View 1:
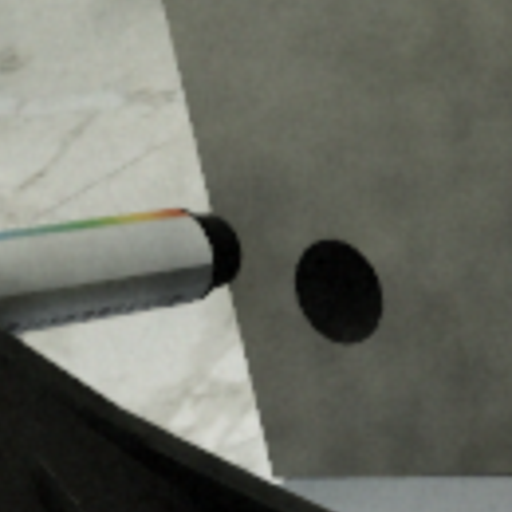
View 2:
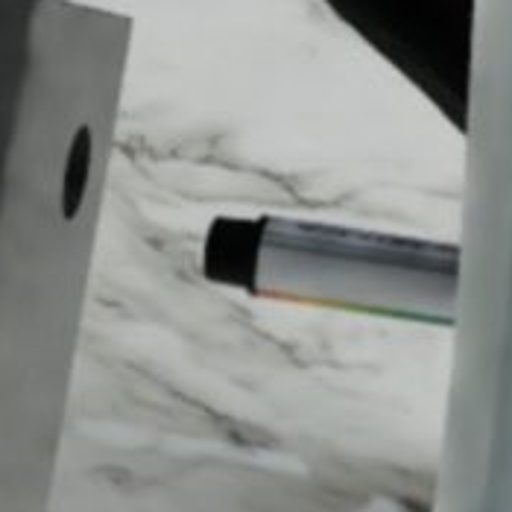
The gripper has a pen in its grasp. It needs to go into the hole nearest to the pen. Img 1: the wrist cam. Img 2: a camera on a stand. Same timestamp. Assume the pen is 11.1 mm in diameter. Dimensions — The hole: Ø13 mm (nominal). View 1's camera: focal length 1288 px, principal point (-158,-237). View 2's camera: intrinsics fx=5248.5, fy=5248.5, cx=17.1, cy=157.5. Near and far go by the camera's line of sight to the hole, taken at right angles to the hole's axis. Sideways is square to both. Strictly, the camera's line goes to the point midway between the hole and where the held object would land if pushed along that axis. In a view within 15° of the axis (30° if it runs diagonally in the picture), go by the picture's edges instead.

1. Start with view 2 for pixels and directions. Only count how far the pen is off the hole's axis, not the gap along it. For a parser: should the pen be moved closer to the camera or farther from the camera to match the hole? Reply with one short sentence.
It should be moved closer to the camera.
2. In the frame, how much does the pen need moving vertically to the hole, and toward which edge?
6.8 mm, toward the top edge
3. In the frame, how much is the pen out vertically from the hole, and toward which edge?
6.8 mm, toward the bottom edge
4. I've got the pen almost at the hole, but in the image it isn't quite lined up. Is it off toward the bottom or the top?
bottom
